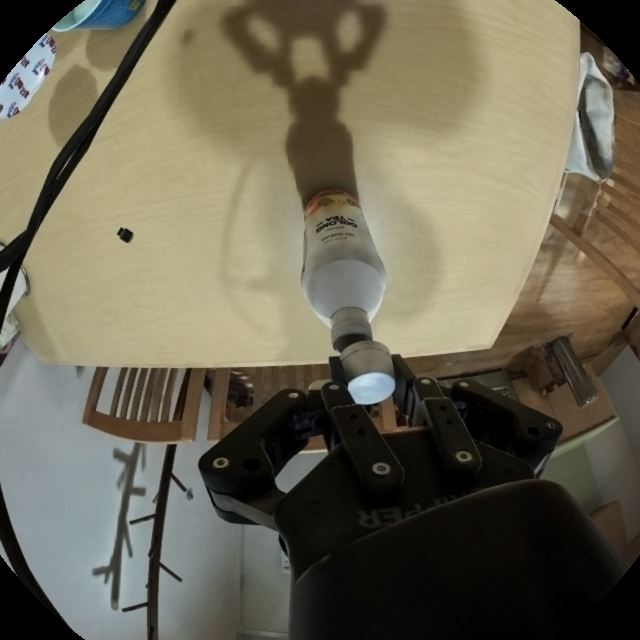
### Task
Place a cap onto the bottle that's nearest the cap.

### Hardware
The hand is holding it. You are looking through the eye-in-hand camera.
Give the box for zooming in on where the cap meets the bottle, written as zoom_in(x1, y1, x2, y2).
zoom_in(320, 280, 430, 390)
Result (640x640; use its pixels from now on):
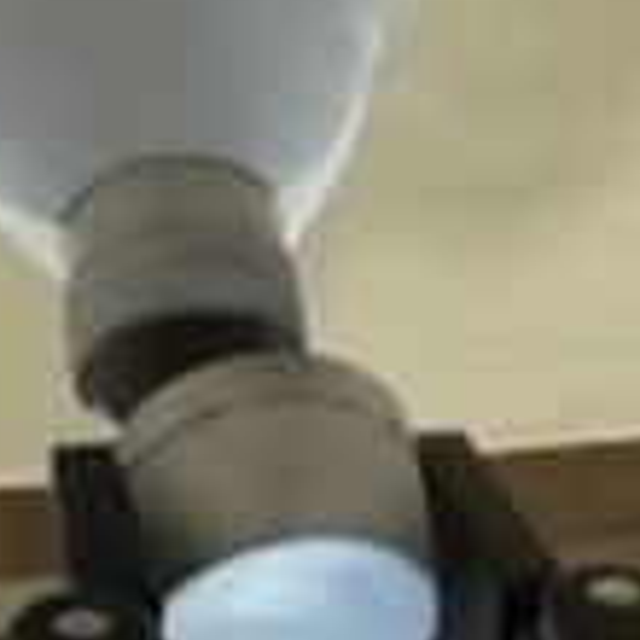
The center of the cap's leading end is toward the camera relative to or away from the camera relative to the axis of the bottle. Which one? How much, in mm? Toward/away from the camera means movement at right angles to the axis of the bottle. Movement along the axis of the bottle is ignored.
away, 3.1 mm
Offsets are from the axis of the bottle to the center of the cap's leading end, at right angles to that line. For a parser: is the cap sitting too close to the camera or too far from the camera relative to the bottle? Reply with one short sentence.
It is too far from the camera.
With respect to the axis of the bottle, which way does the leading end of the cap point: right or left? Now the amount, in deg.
left, 2°
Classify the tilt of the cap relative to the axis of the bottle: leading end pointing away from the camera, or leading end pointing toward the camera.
away
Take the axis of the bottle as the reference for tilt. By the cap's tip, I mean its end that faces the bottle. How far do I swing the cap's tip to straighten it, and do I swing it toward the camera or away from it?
8°, toward the camera
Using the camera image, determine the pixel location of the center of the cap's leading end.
[259, 466]
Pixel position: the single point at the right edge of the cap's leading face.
[412, 439]
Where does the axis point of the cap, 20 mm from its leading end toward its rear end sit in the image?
[288, 613]
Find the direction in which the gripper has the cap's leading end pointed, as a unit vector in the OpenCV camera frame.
[-0.02, -0.60, 0.80]
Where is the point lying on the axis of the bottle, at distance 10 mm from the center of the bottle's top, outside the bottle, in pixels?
[201, 452]
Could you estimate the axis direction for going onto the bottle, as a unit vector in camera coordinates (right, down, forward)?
[-0.02, -0.71, 0.70]
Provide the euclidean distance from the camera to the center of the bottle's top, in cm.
17.3 cm
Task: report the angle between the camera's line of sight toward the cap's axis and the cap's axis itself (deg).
47°
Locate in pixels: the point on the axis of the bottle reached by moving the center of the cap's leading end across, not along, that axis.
[201, 457]
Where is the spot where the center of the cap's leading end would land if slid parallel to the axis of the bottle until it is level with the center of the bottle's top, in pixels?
[247, 387]
